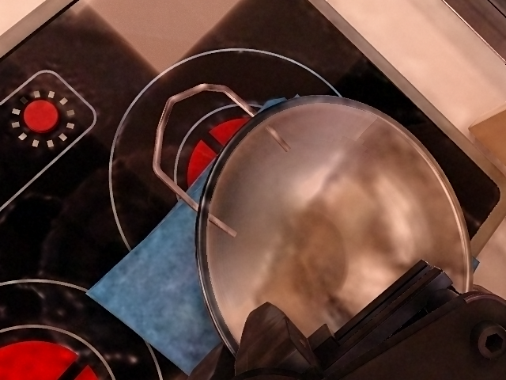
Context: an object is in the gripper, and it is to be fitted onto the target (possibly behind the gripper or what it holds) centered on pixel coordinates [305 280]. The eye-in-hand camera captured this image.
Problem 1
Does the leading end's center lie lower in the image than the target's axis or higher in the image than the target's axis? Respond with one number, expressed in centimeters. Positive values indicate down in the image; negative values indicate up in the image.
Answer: -0.80
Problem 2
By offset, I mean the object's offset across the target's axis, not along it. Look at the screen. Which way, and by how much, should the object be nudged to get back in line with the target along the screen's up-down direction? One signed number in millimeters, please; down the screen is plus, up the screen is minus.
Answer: +8.0 mm
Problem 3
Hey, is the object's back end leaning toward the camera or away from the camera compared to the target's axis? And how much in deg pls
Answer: Away, 12.2°
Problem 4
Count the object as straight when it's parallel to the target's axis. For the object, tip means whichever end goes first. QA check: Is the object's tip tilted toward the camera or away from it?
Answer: The tip is tilted 12.2° toward the camera.
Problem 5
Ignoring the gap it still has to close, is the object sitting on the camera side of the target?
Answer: Yes
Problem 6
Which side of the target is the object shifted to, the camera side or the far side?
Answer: The camera side, 1.8 mm.
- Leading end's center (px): (305, 258)
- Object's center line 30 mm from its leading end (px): (354, 246)
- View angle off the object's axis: 30.6°
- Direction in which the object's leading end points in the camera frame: [-0.41, 0.23, 0.88]
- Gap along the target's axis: 0.97 cm
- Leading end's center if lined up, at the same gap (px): (314, 279)
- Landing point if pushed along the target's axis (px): (297, 259)
